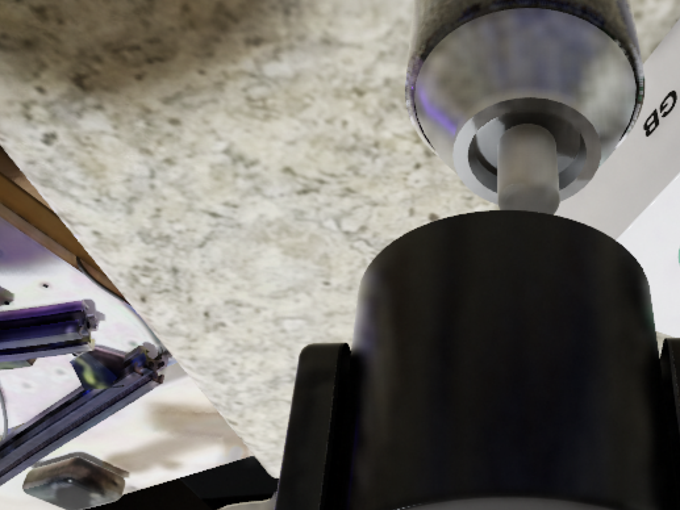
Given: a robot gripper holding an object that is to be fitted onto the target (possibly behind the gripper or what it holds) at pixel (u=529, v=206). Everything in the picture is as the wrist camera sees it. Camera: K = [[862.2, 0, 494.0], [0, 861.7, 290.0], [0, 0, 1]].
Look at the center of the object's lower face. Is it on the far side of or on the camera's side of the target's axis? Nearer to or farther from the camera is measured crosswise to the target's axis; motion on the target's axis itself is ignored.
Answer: far side

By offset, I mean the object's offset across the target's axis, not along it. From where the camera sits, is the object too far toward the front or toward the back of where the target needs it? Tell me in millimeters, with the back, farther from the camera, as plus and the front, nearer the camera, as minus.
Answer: +2 mm

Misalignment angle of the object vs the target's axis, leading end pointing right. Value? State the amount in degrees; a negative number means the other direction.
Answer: 0

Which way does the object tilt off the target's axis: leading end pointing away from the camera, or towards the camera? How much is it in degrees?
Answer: 1° towards

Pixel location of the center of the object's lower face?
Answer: (504, 308)

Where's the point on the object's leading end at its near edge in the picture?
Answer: (499, 208)

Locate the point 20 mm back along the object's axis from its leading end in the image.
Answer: (504, 406)

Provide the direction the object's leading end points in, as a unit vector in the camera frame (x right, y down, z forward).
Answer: [0.00, -0.79, 0.61]

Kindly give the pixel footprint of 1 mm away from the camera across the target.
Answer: 3.7

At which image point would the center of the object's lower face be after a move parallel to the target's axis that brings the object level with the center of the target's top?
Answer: (502, 213)

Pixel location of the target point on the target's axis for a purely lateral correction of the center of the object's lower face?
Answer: (532, 301)
